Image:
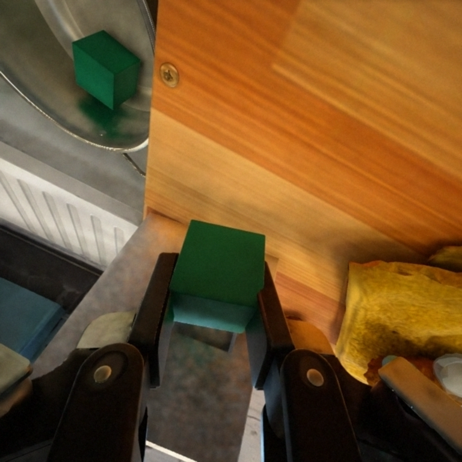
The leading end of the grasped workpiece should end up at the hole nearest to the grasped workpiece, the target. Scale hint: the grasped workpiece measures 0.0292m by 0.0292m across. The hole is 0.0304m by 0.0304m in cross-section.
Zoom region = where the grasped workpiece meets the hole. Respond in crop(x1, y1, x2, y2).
crop(100, 190, 270, 360)
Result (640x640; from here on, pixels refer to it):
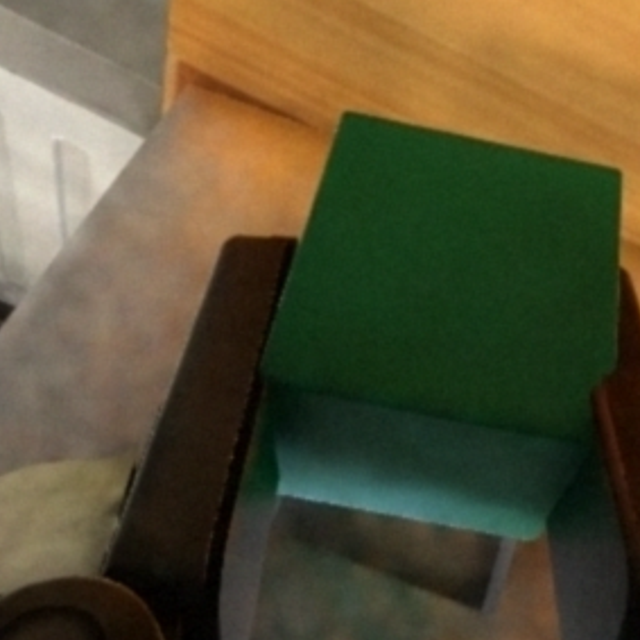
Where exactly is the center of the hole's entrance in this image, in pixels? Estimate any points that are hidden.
(417, 444)
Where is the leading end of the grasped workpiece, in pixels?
(425, 388)
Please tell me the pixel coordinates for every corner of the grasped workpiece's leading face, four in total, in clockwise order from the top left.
(332, 257), (557, 303), (536, 543), (264, 492)
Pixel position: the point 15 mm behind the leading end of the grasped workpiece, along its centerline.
(443, 329)
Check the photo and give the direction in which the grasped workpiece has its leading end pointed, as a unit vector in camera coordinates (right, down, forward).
[-0.18, 0.61, 0.77]
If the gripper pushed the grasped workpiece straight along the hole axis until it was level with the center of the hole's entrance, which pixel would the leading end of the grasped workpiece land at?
(415, 425)
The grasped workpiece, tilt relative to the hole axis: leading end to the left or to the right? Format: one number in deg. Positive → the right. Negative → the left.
-1
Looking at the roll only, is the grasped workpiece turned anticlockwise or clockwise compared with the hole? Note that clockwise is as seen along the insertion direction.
anticlockwise
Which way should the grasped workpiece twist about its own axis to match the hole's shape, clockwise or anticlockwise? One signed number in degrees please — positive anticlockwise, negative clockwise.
-10
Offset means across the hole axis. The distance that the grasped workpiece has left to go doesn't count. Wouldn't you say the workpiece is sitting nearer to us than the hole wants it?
No
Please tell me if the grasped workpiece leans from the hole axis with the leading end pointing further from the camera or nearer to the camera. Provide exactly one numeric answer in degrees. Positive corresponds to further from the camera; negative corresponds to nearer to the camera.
-1
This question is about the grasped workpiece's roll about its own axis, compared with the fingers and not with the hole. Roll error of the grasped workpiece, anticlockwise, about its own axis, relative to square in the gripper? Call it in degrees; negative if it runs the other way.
-7
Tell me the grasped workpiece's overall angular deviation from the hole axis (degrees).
1
